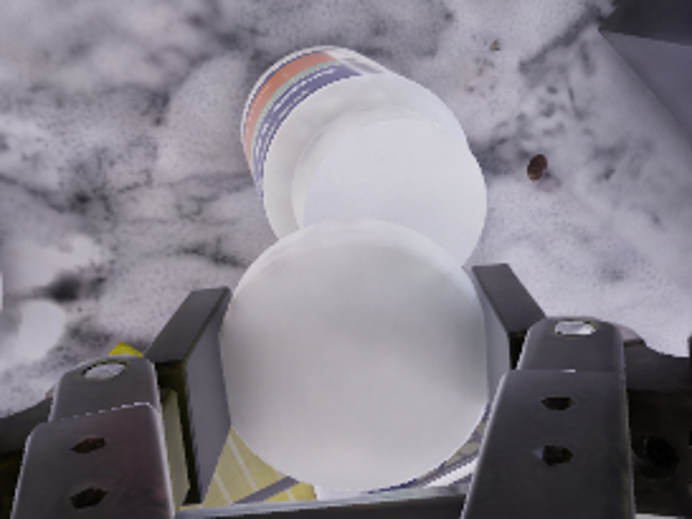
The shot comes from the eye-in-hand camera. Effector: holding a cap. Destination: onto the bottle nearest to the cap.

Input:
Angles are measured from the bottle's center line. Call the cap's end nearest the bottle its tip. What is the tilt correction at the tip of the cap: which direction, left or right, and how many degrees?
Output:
Left, 13.1°
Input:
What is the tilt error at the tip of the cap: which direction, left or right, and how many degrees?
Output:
Right, 13.1°
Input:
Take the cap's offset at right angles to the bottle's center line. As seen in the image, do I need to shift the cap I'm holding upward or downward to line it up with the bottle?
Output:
upward
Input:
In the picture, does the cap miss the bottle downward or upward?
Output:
It misses downward in the picture.
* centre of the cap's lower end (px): (356,341)
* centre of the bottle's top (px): (398,212)
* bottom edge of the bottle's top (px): (397,301)
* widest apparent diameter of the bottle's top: 190 px
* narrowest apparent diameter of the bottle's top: 172 px
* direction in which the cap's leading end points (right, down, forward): [-0.02, -0.25, 0.97]
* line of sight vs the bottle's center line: 23.5 degrees
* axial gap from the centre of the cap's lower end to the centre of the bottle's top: 29.4 mm
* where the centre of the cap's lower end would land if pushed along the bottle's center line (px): (326,278)
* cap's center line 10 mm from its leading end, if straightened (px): (368,368)
